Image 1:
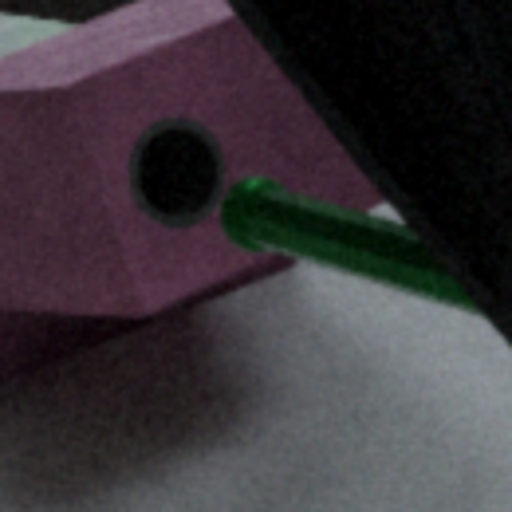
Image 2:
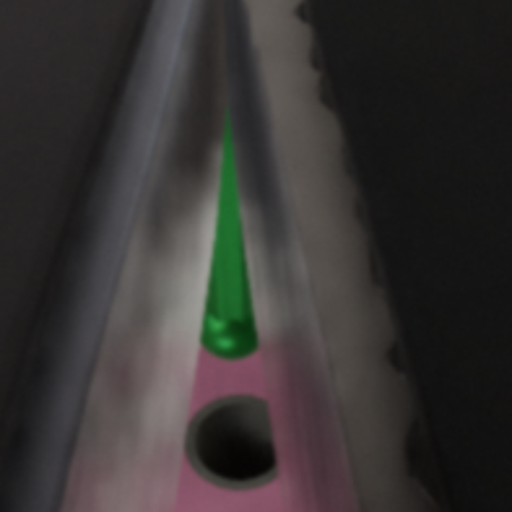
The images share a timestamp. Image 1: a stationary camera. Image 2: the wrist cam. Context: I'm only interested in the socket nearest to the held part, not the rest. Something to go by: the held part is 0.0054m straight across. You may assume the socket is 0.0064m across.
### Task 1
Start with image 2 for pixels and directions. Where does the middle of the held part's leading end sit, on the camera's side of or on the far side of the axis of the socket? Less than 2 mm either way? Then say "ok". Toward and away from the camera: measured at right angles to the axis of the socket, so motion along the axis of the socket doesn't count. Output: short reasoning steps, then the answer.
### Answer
Image 2: leading end at (232, 349), socket at (239, 441)
Image 1: leading end at (237, 208), socket at (177, 172)
Let g be the gap along the axis, d the offset away from image 2's camera, and s the offset to the right in image 2
s ≈ -0.2 mm
In image 2 it looks 6.1 mm out along the axis: 0.58 g + 0.82 d = 6.1
In image 1 it looks 2.6 mm across the axis (down is positive): 0.96 d + 0.29 s = 2.6
Solving: g = 6.6 mm, d = 2.8 mm
=> Far side
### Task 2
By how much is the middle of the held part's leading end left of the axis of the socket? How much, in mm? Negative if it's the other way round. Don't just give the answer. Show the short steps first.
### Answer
Leading end at (232, 349), socket at (239, 441)
Gap along the axis ≈ 6.7 mm
Pushed straight in, it lands at (235, 408)
Its miss has a component of 3.2 px left
Scale that way ≈ 13.83 px/mm
Offset = 3.2 / 13.83 = 0.2 mm
=> +0.2
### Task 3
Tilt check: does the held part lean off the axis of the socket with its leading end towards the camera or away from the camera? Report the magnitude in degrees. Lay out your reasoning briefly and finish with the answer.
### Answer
Leading end at (232, 349)
10 mm back along its center line: (228, 236)
If it were straight, that would be at (228, 254)
The difference has a component of 18.8 px away from the camera
At about 11.32 px/mm, that's 18.8 / 11.32 = 1.7 mm
Its tail end leans asin(1.7 / 10) = 10° that way, so its leading end points towards the camera
=> 10 degrees towards
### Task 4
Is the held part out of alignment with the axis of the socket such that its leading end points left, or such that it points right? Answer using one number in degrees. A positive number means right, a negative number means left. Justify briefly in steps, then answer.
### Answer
Leading end at (232, 349)
10 mm back along its center line: (228, 236)
If it were straight, that would be at (228, 254)
The difference has a component of 1.1 px right
At about 14.92 px/mm, that's 1.1 / 14.92 = 0.1 mm
Its tail end leans asin(0.1 / 10) = 1° that way, so its leading end points left
=> -1
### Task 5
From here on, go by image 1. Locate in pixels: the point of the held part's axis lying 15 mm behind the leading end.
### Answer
(356, 243)
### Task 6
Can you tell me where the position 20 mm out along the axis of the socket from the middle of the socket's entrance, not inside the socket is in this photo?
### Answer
(321, 169)
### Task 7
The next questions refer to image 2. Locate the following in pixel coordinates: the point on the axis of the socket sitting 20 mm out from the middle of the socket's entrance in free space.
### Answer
(231, 252)
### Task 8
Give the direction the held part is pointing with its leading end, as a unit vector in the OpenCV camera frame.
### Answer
[0.03, 0.89, 0.46]
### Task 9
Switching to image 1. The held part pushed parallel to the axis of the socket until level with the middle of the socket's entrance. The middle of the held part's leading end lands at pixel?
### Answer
(191, 208)
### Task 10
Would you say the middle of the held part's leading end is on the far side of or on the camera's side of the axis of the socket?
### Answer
Far side
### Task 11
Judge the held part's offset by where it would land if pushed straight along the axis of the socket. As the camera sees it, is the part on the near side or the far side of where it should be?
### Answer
the far side
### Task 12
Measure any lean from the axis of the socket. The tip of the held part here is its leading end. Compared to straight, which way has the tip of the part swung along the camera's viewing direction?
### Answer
Toward the camera
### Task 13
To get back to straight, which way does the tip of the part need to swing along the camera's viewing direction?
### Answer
Away from the camera
